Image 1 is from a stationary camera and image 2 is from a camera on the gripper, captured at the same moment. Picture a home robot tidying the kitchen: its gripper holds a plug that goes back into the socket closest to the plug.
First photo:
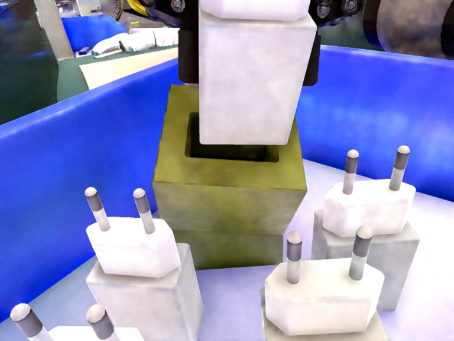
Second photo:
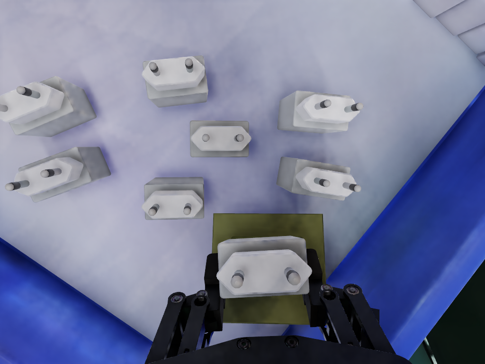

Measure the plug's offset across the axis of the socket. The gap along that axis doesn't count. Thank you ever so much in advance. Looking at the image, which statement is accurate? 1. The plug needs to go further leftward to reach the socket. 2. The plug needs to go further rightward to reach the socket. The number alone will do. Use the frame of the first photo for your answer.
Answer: 1

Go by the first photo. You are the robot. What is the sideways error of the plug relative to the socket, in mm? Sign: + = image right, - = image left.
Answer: +3.6 mm

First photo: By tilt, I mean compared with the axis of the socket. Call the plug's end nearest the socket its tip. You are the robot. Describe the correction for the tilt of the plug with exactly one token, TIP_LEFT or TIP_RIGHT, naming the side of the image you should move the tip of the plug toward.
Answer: TIP_LEFT

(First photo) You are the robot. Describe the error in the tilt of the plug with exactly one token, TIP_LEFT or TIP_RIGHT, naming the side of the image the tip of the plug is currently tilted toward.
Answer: TIP_RIGHT

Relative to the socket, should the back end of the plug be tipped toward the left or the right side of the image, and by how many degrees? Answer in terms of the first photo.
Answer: Toward the right side, 2 degrees

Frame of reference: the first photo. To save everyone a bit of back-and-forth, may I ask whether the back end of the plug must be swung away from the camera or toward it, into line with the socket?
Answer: Toward

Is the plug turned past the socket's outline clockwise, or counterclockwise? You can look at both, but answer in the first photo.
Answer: counterclockwise

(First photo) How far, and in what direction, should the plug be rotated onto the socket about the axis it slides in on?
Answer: 4 degrees clockwise

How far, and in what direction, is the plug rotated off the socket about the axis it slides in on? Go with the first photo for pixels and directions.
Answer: 4 degrees counterclockwise
